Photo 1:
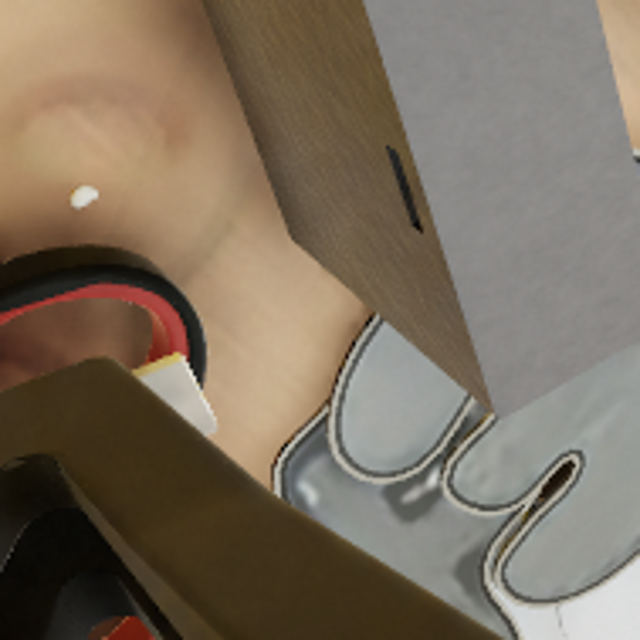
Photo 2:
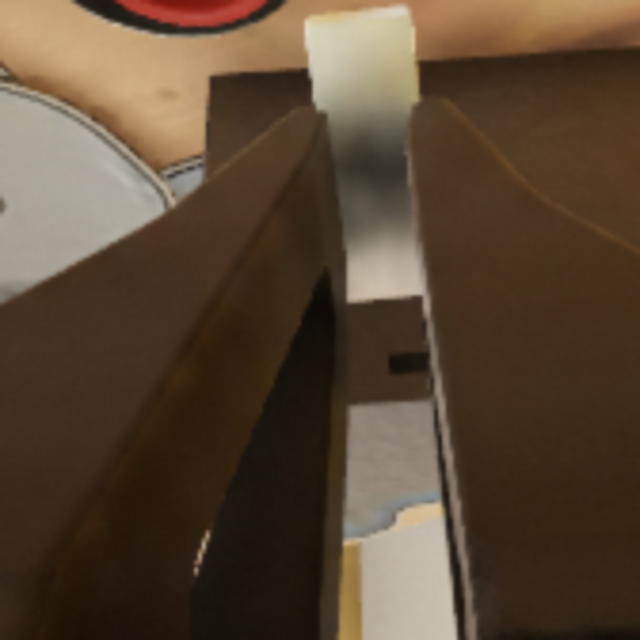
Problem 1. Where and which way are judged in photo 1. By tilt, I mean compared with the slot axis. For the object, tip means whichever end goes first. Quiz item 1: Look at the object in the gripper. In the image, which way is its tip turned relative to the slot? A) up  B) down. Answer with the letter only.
B
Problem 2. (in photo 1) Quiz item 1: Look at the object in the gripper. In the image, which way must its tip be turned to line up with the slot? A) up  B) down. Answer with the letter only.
A
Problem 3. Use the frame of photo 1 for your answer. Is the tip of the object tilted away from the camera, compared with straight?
No
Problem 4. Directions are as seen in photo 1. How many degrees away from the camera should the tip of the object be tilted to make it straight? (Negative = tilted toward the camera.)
12.2°
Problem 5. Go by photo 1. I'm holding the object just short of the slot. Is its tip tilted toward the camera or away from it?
Toward the camera.
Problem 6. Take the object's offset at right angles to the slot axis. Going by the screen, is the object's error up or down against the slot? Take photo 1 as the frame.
The error is down on the screen.
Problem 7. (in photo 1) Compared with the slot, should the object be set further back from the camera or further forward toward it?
Further back
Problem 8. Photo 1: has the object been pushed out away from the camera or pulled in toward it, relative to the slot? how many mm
pulled in toward the camera, 5 mm
